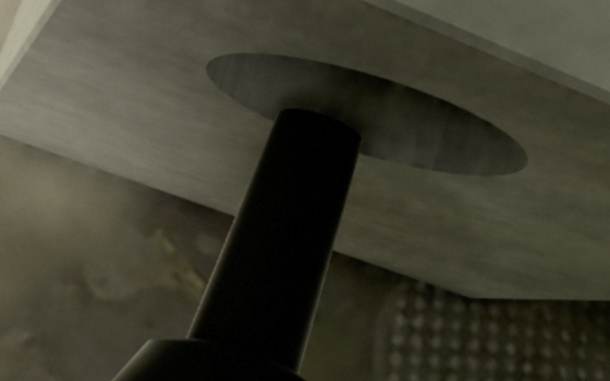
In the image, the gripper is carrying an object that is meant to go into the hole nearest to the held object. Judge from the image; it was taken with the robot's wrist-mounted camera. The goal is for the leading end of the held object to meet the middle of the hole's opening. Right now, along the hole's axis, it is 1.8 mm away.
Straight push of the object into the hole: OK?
Not yet. Tilt the object's rear end 6° away from the camera, pivoting on its leading end. Shift the object 0.33 cm right. Then guide it straight in.
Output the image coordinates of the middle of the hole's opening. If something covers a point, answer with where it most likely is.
(366, 119)
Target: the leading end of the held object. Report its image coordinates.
(319, 128)
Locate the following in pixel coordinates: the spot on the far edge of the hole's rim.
(353, 151)
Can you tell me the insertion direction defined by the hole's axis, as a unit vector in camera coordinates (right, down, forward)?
[0.27, -0.92, 0.29]
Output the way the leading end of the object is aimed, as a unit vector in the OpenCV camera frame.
[0.28, -0.88, 0.39]
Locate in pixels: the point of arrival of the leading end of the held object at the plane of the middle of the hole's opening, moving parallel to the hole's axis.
(325, 108)
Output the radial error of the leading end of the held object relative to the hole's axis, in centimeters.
0.34
